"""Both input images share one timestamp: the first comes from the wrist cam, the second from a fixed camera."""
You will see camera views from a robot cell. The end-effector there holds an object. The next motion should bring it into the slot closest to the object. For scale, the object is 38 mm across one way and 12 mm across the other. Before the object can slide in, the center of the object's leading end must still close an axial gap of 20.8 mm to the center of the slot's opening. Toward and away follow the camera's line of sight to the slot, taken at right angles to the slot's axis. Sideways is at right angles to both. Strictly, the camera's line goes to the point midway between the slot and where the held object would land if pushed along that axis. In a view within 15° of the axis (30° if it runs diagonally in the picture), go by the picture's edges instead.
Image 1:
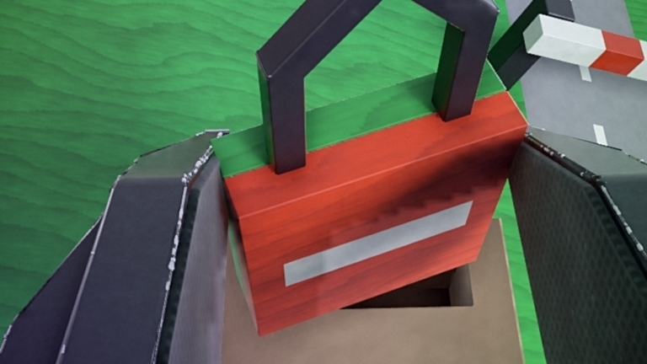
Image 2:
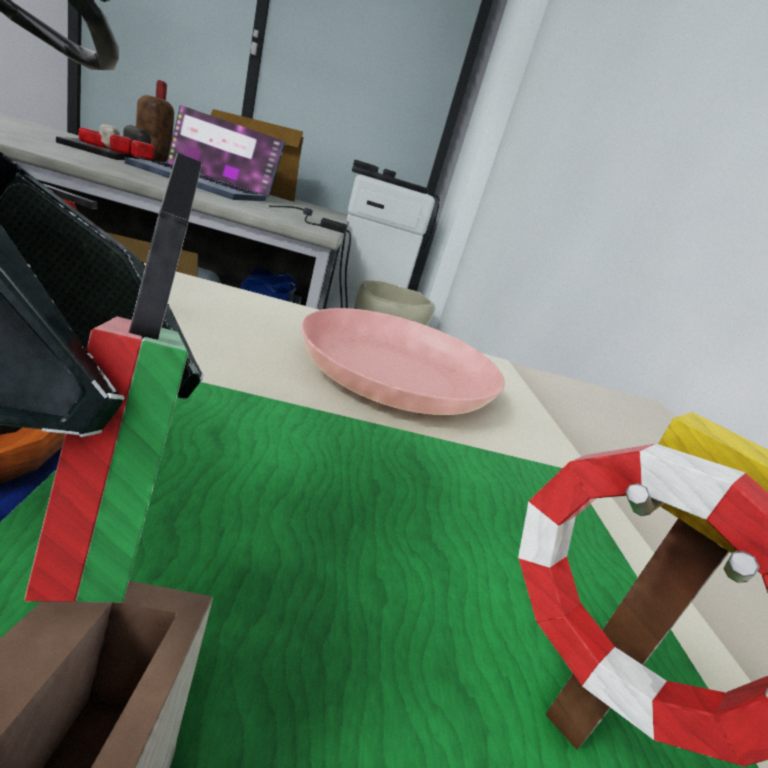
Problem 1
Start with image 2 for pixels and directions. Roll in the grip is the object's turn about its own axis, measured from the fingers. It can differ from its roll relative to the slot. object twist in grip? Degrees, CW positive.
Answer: -19°
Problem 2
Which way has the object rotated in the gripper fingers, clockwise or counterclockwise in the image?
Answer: Counterclockwise
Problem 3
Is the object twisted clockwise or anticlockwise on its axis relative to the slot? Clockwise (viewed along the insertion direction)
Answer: anticlockwise
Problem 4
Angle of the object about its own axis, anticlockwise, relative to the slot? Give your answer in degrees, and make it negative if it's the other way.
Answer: +19
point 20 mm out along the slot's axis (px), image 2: [128, 561]
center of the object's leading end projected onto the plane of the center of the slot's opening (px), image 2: [65, 650]
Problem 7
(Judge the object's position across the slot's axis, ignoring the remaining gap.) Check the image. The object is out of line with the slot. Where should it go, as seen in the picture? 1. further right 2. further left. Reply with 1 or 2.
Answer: 1
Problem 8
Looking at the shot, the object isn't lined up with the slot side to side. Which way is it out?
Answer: Left
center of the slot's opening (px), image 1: [367, 275]
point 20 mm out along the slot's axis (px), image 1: [374, 227]
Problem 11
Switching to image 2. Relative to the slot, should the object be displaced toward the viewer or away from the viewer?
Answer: Toward the viewer
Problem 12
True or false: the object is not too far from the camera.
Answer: False
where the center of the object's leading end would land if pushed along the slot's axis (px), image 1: [352, 313]
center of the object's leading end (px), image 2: [92, 540]
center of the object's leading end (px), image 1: [357, 266]
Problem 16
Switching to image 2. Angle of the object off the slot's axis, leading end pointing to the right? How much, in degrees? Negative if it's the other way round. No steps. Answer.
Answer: -1
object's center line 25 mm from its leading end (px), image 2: [127, 403]
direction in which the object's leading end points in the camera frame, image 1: [-0.01, 0.53, 0.85]
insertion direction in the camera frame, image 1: [-0.01, 0.52, 0.86]
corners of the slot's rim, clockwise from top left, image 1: [265, 246], [465, 242], [474, 306], [264, 311]
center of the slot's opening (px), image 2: [101, 670]
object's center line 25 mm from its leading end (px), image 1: [365, 186]
